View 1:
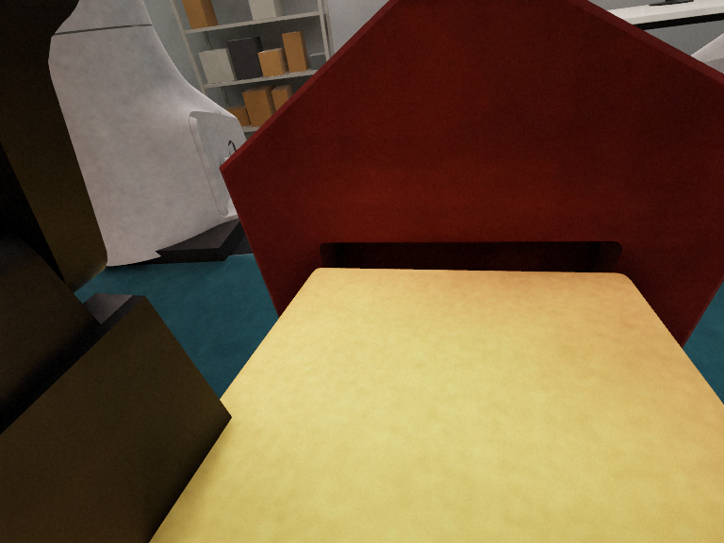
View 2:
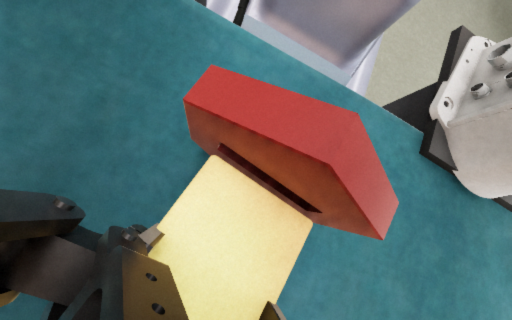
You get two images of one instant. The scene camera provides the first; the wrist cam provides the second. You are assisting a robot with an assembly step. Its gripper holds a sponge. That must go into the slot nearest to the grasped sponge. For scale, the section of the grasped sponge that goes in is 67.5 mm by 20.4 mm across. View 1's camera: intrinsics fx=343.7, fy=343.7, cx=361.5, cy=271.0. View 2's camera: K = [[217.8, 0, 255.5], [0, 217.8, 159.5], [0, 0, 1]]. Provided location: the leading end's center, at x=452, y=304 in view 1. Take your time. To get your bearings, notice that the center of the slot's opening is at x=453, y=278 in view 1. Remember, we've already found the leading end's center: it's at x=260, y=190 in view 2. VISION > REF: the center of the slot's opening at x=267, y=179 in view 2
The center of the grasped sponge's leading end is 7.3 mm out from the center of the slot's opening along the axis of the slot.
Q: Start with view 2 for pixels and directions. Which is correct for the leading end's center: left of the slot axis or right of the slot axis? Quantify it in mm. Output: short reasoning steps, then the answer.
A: Leading end at x=260, y=190, slot at x=267, y=179
Gap along the axis ≈ 7.3 mm
Pushed straight in, it lands at x=266, y=179
Its miss has a component of 1.0 px left
Scale that way ≈ 1.73 px/mm
Offset = 1.0 / 1.73 = 0.6 mm
Answer: left, 0.6 mm

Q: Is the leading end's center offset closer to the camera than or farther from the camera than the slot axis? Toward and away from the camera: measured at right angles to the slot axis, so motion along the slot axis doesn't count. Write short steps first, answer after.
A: View 2: leading end at x=260, y=190, slot at x=267, y=179
View 1: leading end at x=452, y=304, slot at x=453, y=278
Let g be the gap along the axis, d the offset away from view 2's camera, and s the offset to the right in view 2
s ≈ -0.6 mm
In view 2 it looks 7.6 mm out along the axis: 0.98 g + 0.21 d = 7.6
In view 1 it looks 6.2 mm out along the axis: 0.62 g + 0.77 d - 0.17 s = 6.2
Solving: g = 7.3 mm, d = 2.0 mm
Answer: farther

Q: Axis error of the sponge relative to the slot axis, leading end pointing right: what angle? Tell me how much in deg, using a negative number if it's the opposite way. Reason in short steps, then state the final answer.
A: Leading end at x=260, y=190
50 mm back along its center line: x=210, y=275
If it were straight, that would be at x=209, y=272
The difference has a component of 2.6 px right
At about 2.0 px/mm, that's 2.6 / 2.0 = 1.3 mm
Its back end leans asin(1.3 / 50) = 1° that way, so its leading end points left
Answer: -1

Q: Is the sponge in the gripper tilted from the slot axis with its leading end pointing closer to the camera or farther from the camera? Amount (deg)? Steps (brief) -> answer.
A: Leading end at x=260, y=190
50 mm back along its center line: x=210, y=275
If it were straight, that would be at x=209, y=272
The difference has a component of 3.4 px closer to the camera
At about 0.55 px/mm, that's 3.4 / 0.55 = 6.2 mm
Its back end leans asin(6.2 / 50) = 7° that way, so its leading end points farther from the camera
Answer: farther, 7°
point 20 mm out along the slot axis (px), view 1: x=452, y=338
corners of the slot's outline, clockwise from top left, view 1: x=317, y=242, x=625, y=241, x=598, y=315, x=333, y=303
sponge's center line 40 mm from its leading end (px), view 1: x=448, y=467
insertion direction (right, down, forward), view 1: [0.22, -0.60, 0.77]
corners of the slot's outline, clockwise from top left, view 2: x=219, y=141, x=324, y=213, x=306, y=210, x=217, y=149
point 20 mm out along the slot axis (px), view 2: x=249, y=210
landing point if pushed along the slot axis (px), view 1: x=453, y=284
